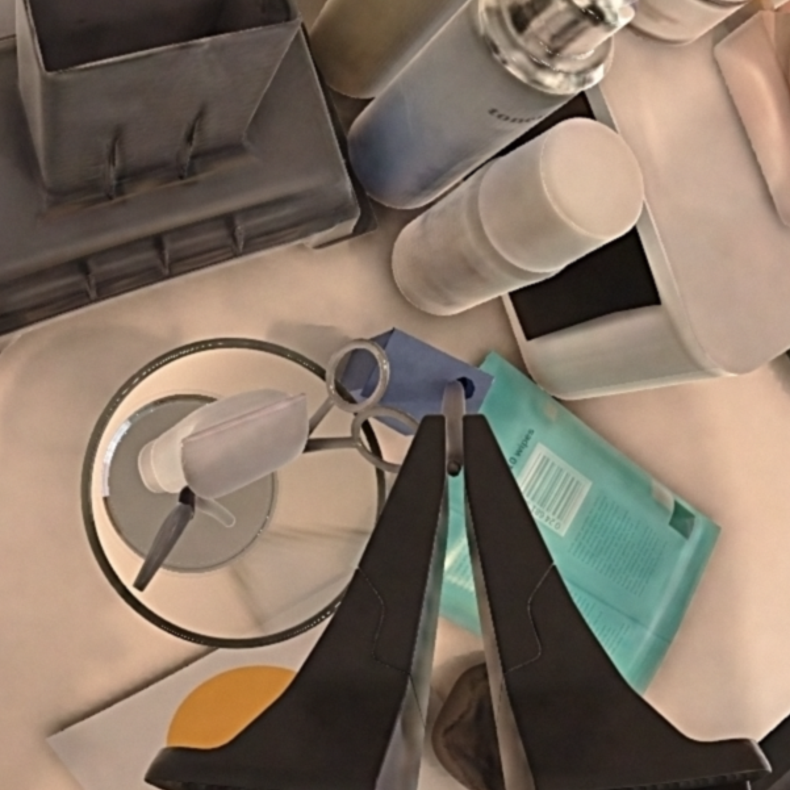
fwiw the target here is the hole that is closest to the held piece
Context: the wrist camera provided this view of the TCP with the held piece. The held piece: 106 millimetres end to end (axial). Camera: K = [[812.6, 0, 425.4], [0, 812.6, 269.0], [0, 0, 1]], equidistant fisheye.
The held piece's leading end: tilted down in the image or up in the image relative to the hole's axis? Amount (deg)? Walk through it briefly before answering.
Leading end at (454, 388)
50 mm back along its center line: (454, 416)
If it were straight, that would be at (469, 401)
The difference has a component of 15.5 px down in the image
At about 4.24 px/mm, that's 15.5 / 4.24 = 3.7 mm
Its tail end leans asin(3.7 / 50) = 4° that way, so its leading end points up in the image
Final answer: Up, 4°
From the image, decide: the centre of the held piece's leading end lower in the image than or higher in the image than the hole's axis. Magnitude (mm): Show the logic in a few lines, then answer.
Leading end at (454, 388), hole at (463, 388)
Gap along the axis ≈ 2.0 mm
Pushed straight in, it lands at (454, 388)
Its miss has a component of 0.4 px up in the image
Scale that way ≈ 3.34 px/mm
Offset = 0.4 / 3.34 = 0.1 mm
Final answer: Higher, 0.1 mm
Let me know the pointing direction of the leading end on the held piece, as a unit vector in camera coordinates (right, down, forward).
[0.03, 0.01, 1.00]
